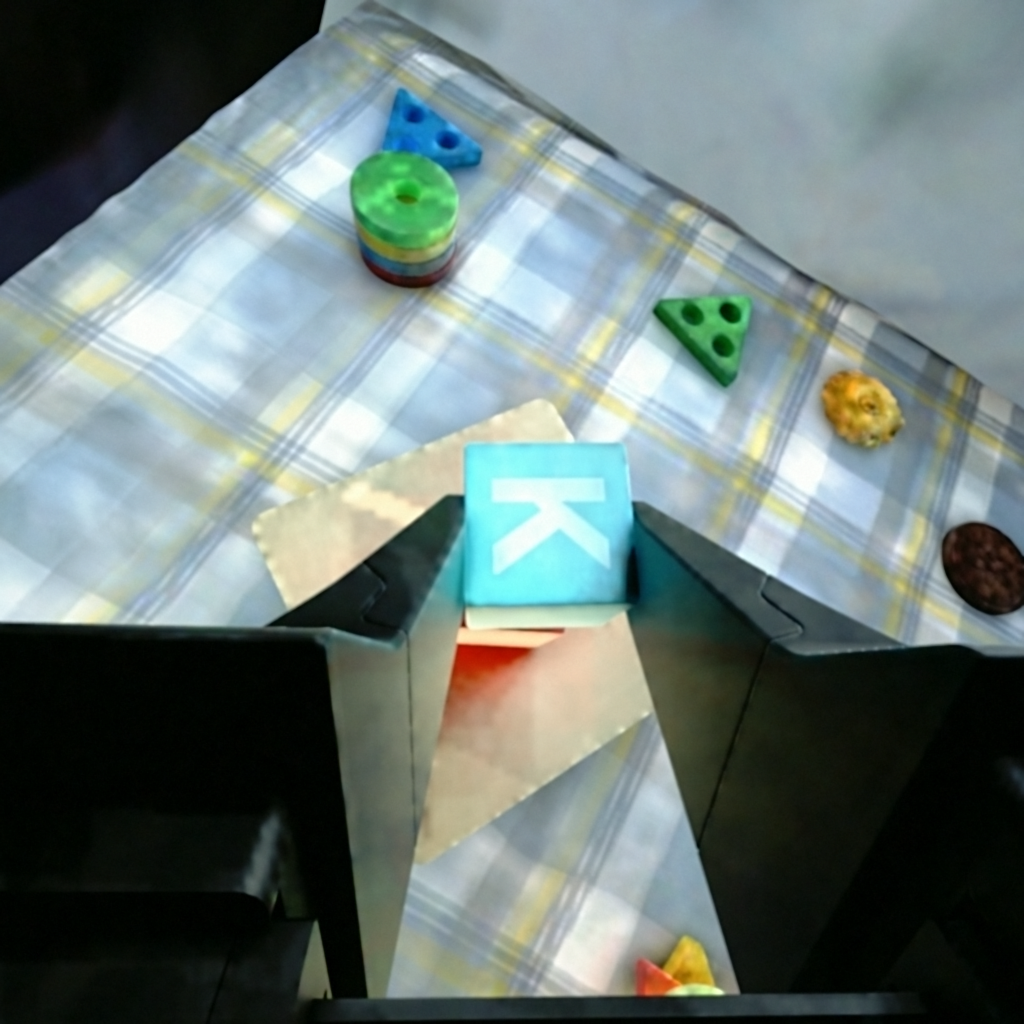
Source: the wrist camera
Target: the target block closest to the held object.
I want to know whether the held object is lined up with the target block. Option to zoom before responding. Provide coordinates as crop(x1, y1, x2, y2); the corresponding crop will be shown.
crop(350, 400, 650, 700)
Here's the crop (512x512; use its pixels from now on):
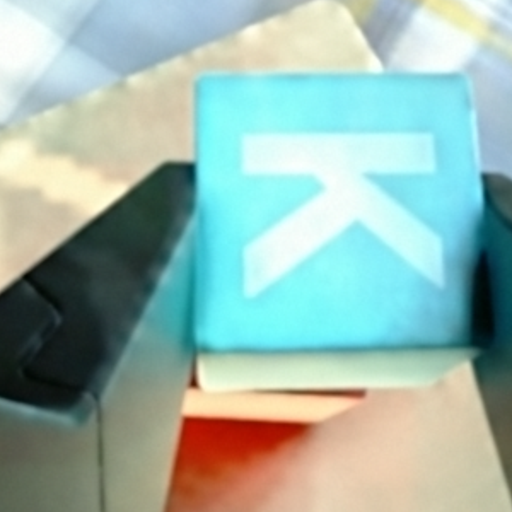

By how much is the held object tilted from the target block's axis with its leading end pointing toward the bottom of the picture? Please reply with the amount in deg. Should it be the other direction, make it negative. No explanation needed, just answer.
-1

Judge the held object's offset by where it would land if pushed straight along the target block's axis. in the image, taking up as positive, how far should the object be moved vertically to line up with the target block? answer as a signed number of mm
+3.3 mm

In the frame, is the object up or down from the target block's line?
It's down from the line in the frame.

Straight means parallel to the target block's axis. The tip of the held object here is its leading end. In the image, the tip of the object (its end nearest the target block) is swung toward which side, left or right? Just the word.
right

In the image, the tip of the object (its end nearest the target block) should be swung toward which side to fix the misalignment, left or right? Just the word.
left

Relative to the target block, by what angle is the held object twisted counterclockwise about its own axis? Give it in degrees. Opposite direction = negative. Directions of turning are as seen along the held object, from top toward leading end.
3

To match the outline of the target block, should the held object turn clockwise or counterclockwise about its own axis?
clockwise

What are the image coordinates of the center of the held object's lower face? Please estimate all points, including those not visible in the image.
[312, 273]

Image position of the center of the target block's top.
[276, 297]

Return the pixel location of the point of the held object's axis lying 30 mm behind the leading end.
[340, 204]

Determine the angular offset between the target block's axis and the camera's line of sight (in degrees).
18°

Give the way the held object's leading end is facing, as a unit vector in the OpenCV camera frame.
[-0.06, 0.31, 0.95]

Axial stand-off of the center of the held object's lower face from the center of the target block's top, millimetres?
27.2 mm

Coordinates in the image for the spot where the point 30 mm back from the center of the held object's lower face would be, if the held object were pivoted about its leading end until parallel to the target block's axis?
[385, 199]

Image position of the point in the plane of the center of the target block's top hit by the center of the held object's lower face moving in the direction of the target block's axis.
[268, 318]

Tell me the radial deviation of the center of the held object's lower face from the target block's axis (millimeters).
3.5 mm
